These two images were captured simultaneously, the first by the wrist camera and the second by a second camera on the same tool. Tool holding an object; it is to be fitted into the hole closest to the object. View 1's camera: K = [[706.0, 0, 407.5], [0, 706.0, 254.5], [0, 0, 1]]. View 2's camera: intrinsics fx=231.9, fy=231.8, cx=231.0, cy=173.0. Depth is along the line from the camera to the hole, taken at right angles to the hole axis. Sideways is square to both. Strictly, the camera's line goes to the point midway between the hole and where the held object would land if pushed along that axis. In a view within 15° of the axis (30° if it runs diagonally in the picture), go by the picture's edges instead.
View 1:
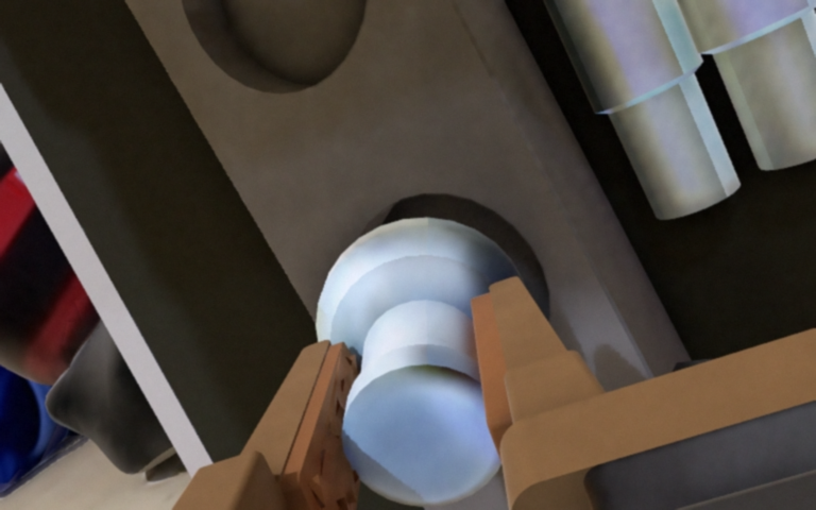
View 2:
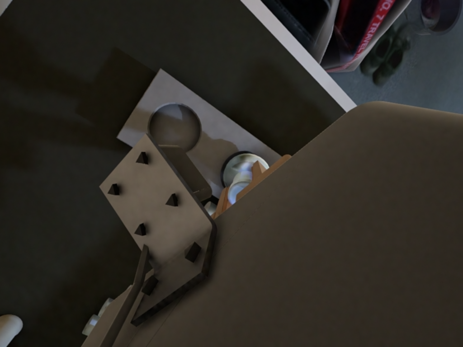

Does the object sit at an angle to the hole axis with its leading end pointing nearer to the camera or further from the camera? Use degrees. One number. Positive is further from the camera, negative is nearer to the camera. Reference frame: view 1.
15
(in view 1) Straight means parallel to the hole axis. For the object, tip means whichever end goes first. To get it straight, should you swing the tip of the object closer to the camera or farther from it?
closer
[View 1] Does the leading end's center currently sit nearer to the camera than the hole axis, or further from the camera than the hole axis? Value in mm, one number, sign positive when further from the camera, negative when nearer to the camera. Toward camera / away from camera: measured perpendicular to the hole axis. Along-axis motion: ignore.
0.5
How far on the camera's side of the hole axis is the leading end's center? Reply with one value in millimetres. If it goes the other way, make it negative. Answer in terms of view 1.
-0.5
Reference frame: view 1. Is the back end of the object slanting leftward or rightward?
It slants rightward.
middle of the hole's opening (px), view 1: [444, 295]
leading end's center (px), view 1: [424, 317]
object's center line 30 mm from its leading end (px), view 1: [424, 423]
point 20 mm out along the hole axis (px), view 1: [396, 349]
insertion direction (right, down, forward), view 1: [0.39, -0.34, 0.86]
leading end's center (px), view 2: [247, 176]
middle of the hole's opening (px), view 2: [243, 174]
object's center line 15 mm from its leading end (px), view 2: [246, 184]
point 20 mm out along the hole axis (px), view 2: [252, 180]
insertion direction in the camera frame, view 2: [-0.22, -0.18, 0.96]
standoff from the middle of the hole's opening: 8.3 mm
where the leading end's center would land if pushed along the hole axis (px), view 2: [244, 174]
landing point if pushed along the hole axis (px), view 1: [442, 297]
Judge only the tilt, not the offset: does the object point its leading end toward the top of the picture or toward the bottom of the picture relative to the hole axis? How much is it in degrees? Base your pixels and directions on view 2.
up, 10°
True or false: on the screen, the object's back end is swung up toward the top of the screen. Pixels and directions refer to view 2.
False
